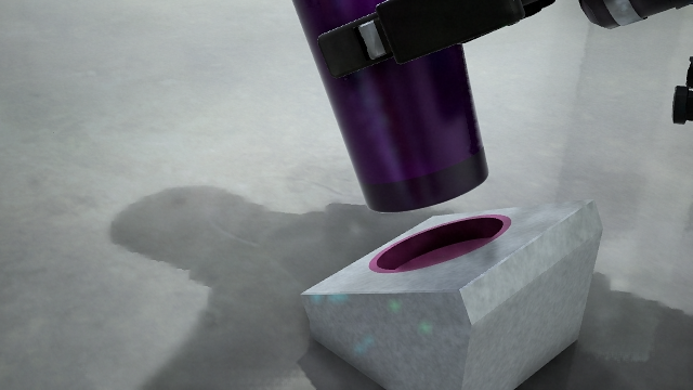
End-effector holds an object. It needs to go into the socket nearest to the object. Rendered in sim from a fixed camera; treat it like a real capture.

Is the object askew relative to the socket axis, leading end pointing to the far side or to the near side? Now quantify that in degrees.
4 degrees to the far side
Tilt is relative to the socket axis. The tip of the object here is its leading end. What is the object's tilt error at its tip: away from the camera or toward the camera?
The tip is off by 4° away from the camera.
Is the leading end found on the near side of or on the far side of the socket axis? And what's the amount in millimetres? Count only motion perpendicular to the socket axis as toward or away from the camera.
Can't tell exactly from this view: probably between 1.0 mm to the near side and 9.0 mm to the far side. I'd look again from closer, or from another side.
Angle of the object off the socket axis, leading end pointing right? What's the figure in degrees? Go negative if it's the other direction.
-3
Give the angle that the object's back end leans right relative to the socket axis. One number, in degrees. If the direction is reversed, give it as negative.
3
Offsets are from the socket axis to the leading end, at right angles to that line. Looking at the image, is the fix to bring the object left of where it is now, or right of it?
The fix is to bring it left.
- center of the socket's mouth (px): (439, 242)
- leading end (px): (427, 191)
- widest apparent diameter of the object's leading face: 126 px
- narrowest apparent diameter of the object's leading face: 31 px
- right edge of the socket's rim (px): (502, 221)
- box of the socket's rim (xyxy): [376, 217, 502, 269]
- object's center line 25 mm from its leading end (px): (415, 146)
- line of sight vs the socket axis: 76 degrees
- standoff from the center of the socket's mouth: 28.4 mm
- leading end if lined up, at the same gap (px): (422, 193)
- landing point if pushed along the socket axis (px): (444, 240)
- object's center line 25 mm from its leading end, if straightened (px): (413, 146)
